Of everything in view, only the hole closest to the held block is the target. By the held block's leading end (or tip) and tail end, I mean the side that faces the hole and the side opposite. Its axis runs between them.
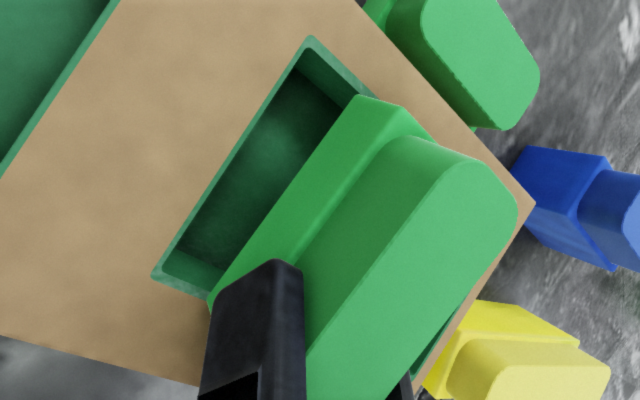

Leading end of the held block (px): [322, 225]
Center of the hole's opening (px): [286, 190]
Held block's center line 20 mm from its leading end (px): [361, 264]
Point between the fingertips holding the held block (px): [314, 305]
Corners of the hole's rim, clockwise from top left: [307, 44], [392, 123], [267, 315], [158, 270]
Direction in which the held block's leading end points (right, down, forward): [-0.42, -0.38, 0.82]
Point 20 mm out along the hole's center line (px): [319, 212]
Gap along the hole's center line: 4 mm
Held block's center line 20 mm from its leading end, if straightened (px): [362, 254]
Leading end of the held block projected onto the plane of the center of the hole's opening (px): [315, 220]

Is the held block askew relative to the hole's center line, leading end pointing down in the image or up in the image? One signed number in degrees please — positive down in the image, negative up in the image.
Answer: -7

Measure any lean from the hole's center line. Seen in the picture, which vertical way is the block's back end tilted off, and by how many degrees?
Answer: Down, 7°

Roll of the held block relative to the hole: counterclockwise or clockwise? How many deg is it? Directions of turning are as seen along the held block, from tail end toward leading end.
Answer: 0°

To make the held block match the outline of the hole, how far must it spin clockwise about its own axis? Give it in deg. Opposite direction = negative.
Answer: 0

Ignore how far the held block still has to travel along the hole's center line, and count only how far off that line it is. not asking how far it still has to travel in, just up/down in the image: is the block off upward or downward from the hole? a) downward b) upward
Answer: a

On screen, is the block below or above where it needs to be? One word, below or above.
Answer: below
